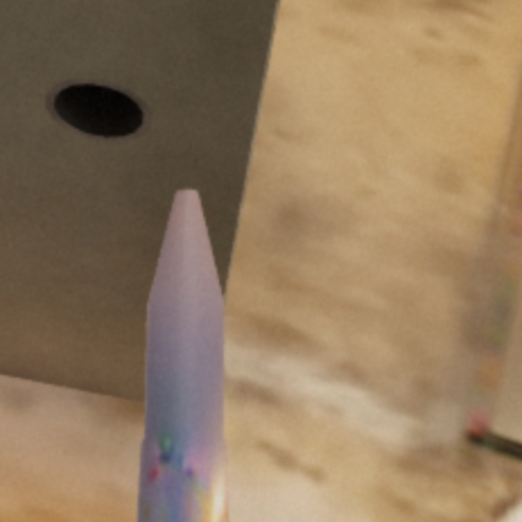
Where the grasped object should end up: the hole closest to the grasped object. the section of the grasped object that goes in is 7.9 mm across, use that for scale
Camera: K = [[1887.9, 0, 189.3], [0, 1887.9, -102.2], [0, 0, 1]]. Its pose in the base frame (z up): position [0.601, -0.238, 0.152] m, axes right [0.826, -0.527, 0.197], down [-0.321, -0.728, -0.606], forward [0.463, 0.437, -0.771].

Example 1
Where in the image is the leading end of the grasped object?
(186, 192)

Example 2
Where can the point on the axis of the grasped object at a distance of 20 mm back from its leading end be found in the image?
(184, 422)

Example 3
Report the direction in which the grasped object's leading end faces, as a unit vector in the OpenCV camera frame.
[0.01, -0.90, 0.43]

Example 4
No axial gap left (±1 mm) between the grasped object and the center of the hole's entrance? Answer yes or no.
No

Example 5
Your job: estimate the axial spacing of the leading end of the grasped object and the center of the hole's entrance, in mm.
8.6 mm

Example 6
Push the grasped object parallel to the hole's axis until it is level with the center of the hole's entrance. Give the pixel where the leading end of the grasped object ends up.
(203, 112)

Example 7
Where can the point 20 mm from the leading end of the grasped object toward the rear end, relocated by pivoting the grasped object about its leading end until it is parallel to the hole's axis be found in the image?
(144, 399)

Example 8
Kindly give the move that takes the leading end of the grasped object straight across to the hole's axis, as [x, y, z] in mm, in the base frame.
[-6.8, 6.2, -4.3]

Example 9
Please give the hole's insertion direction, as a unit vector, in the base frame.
[0.68, 0.73, 0.00]

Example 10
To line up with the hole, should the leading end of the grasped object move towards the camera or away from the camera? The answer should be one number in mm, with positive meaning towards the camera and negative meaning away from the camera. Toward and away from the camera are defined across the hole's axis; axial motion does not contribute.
-3.7

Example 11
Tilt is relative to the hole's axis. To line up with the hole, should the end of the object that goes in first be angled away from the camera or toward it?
away

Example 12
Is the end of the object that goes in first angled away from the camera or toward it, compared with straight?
toward
